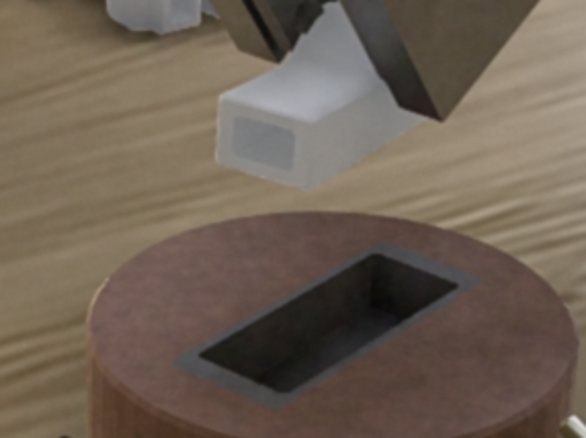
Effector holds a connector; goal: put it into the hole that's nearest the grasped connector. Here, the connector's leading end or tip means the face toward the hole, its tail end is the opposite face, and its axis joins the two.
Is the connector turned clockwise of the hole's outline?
No.
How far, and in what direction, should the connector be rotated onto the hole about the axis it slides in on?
8 degrees clockwise
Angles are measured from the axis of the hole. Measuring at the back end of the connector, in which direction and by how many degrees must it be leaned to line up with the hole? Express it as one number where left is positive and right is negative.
+2°
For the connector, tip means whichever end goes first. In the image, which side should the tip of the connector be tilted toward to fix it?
Right
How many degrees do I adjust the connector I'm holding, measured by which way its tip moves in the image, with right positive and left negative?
2°
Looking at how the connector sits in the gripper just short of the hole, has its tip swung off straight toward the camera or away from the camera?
Its tip has swung 3° toward the camera.
